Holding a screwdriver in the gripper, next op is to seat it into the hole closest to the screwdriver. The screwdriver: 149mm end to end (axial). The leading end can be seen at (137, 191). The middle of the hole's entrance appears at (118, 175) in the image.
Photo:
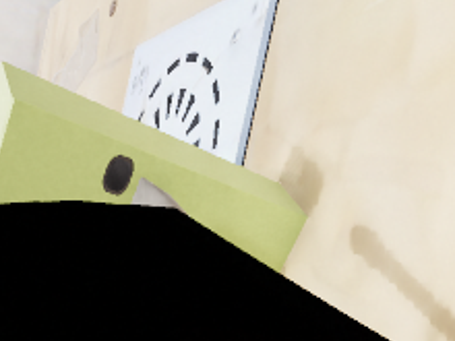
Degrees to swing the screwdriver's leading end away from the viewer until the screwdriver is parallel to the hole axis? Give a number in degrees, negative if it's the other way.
4.5
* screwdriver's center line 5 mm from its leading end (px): (148, 200)
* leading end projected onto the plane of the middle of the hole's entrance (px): (116, 149)
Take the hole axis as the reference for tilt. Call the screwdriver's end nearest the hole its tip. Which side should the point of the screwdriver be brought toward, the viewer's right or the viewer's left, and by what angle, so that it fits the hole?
The viewer's right, 13.8°
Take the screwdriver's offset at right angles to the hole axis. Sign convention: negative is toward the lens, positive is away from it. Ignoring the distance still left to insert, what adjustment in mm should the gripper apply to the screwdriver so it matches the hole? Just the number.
6
